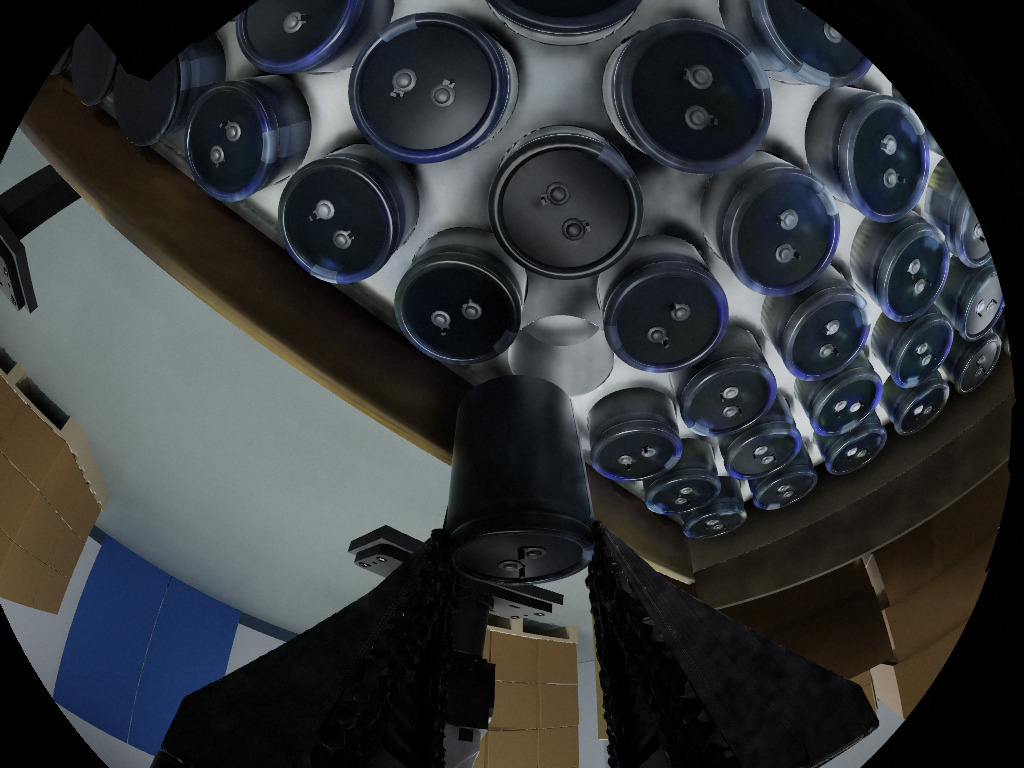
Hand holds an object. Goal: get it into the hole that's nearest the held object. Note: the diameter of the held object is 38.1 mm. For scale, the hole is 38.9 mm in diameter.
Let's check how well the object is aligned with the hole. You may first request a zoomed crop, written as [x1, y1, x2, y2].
[210, 170, 650, 610]
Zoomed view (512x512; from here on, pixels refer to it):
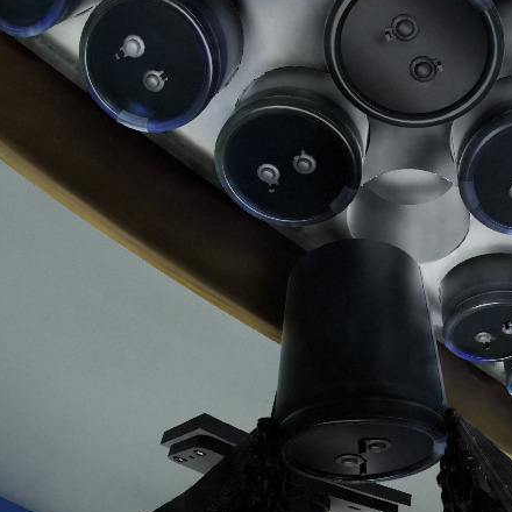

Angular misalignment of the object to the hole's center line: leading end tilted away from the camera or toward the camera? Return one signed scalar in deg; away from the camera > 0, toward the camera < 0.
2

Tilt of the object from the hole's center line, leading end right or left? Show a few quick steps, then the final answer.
Leading end at (356, 287)
50 mm back along its center line: (363, 457)
If it were straight, that would be at (333, 459)
The difference has a component of 29.9 px right
At about 4.69 px/mm, that's 29.9 / 4.69 = 6.4 mm
Its tail end leans asin(6.4 / 50) = 7° that way, so its leading end points left
So: Left

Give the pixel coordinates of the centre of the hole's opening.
(409, 221)

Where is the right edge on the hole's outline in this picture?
(469, 226)

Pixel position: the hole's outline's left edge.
(347, 217)

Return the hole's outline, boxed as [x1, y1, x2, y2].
[347, 170, 469, 264]

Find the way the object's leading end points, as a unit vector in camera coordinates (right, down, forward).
[-0.02, -0.66, 0.75]

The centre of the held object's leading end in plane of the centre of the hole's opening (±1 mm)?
No

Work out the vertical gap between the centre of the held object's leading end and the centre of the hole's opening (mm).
27.6 mm

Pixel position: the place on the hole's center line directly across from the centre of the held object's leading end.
(407, 286)

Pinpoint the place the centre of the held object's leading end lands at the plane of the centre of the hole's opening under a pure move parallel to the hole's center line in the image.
(364, 223)
